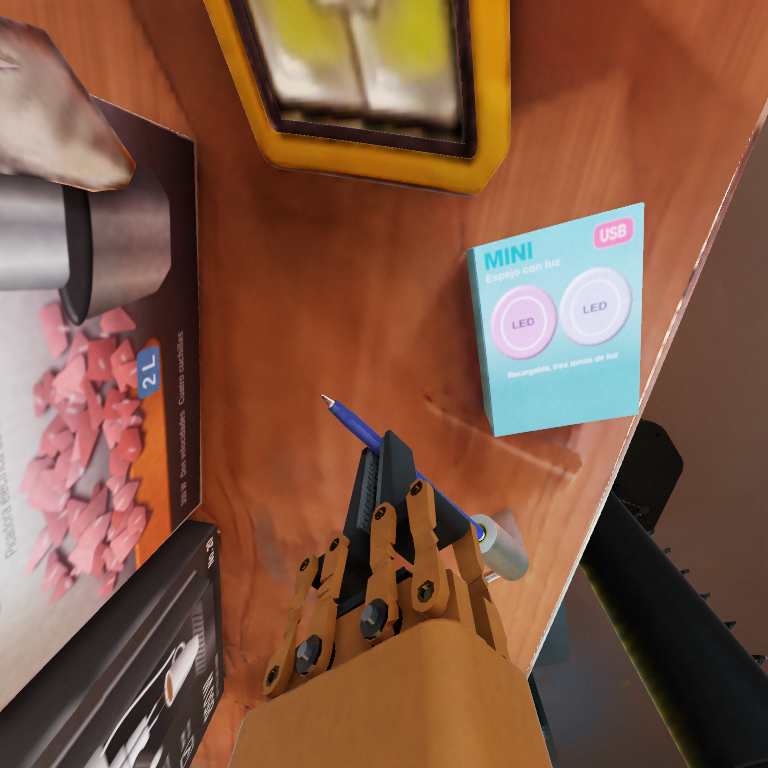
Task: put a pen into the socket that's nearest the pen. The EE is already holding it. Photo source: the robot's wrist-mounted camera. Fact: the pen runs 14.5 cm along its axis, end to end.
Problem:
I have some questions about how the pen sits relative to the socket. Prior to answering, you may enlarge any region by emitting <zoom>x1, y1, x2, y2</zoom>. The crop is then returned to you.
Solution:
<zoom>450, 490, 550, 590</zoom>
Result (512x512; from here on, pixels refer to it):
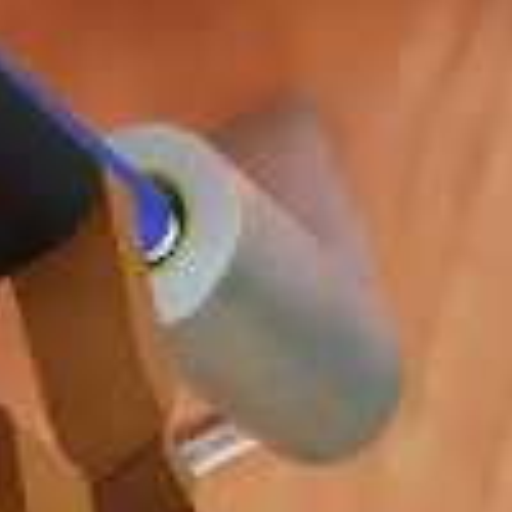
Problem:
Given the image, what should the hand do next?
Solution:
Swing the pen's back end 14.0° to the near side, pivoting on its leading end. Move the pen 5.5 mm to the far side. Then push it straight in.
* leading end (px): (156,235)
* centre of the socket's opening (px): (140,221)
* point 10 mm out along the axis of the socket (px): (104,190)
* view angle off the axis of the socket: 35.3°
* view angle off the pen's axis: 48.7°
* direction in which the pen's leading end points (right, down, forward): [0.70, 0.67, 0.26]
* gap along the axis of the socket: 3.4 mm
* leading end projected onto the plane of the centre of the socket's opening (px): (168,246)
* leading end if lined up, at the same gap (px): (128,210)
